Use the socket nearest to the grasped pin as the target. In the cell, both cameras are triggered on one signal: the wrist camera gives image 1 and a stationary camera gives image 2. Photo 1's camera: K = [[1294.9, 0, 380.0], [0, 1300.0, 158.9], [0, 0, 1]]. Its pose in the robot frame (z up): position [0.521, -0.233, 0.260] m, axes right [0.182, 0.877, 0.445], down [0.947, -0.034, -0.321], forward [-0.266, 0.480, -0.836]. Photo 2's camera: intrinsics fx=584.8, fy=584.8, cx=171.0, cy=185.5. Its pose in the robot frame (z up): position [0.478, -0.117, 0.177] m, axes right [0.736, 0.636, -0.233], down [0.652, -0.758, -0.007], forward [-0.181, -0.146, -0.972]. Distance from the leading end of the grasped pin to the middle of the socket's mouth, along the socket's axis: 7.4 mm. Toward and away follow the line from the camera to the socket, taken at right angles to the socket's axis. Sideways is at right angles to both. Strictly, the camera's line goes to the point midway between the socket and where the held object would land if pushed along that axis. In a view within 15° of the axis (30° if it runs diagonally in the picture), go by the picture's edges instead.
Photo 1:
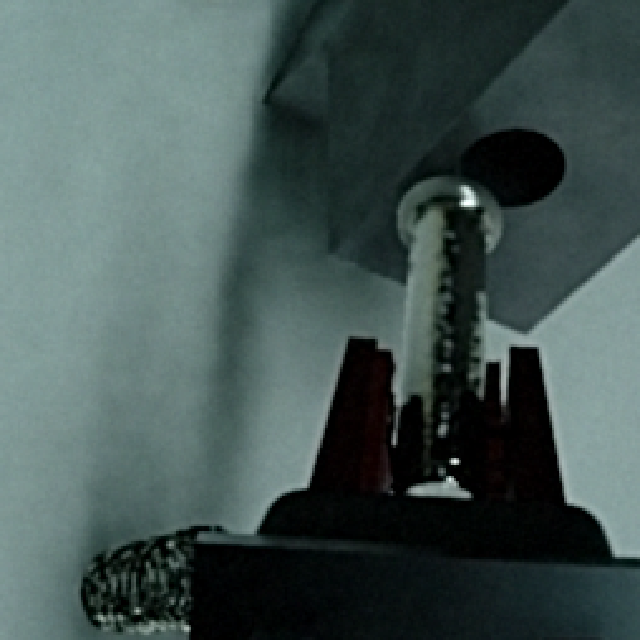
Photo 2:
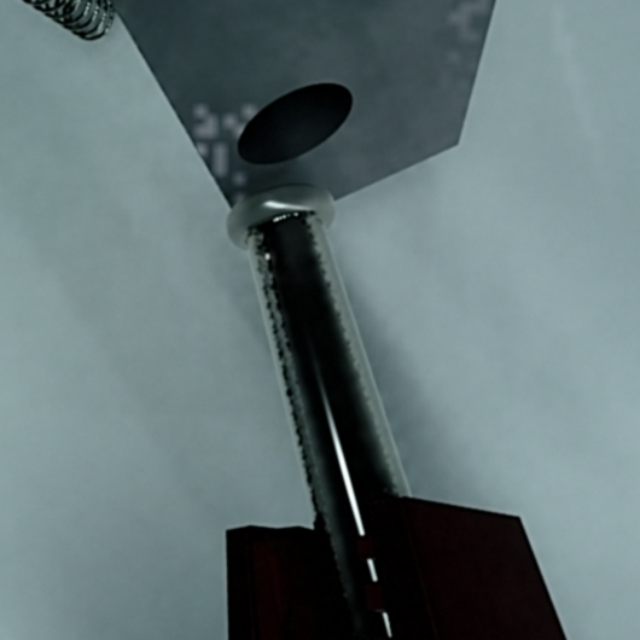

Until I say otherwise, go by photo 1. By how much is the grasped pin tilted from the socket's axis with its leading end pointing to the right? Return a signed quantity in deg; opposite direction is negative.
5
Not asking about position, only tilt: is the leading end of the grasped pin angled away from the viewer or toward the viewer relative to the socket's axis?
away
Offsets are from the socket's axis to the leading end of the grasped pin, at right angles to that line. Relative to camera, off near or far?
Far
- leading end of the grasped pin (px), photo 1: (450, 214)
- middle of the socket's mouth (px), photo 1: (510, 170)
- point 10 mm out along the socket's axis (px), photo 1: (517, 214)
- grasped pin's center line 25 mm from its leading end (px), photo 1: (445, 320)
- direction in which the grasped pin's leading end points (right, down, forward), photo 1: [0.07, -0.58, 0.81]
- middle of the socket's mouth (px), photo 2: (295, 127)
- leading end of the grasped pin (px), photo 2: (277, 210)
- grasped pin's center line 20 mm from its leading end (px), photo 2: (313, 338)
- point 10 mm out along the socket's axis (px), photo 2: (326, 182)
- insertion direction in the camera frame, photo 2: [-0.32, -0.81, 0.49]
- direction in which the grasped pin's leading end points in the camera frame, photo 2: [-0.15, -0.84, 0.51]
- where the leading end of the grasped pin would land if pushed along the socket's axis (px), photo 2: (258, 171)
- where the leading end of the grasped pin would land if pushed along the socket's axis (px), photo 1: (446, 182)
